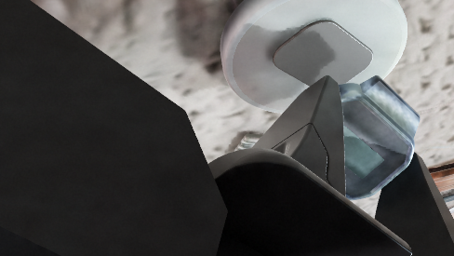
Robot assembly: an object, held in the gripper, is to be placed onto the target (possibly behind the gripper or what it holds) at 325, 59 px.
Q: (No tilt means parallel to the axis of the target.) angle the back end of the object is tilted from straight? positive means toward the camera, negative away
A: +22°
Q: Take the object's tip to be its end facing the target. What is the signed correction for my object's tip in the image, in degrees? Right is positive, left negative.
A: -2°
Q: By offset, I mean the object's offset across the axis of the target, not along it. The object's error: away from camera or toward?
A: Away from the camera.
